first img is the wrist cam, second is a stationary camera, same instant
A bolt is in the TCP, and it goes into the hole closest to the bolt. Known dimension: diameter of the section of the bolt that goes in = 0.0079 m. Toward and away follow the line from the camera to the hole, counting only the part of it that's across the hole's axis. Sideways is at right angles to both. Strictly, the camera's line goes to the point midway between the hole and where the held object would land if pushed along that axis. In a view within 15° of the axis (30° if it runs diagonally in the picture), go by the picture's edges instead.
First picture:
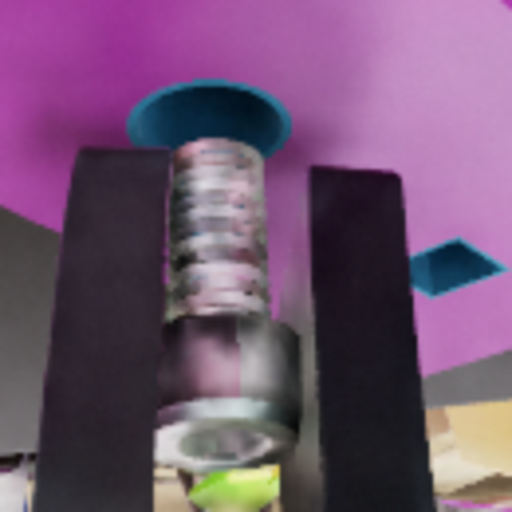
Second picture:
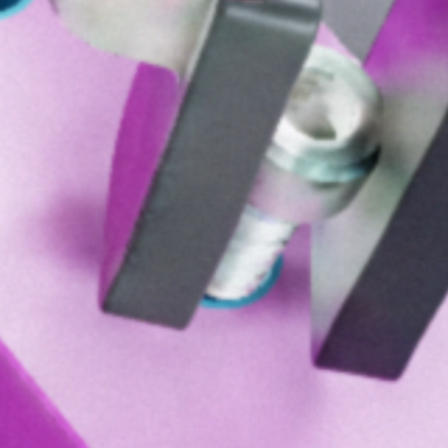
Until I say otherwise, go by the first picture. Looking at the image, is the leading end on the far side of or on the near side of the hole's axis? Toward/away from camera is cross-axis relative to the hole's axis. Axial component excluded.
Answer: Far side

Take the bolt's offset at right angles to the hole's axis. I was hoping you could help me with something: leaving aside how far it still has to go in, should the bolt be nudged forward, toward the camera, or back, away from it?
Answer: forward
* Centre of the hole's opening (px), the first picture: (209, 128)
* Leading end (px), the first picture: (214, 166)
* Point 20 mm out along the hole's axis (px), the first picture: (212, 360)
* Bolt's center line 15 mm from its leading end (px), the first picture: (219, 335)
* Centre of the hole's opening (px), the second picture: (209, 241)
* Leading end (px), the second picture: (220, 257)
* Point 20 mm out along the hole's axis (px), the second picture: (286, 113)
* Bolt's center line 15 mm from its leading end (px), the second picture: (281, 162)
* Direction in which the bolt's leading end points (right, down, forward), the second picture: [-0.31, 0.55, 0.78]
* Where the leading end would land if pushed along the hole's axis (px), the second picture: (213, 268)
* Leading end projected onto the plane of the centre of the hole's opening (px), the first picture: (214, 146)

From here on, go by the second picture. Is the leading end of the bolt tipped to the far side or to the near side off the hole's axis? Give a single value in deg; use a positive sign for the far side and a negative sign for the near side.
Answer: -1
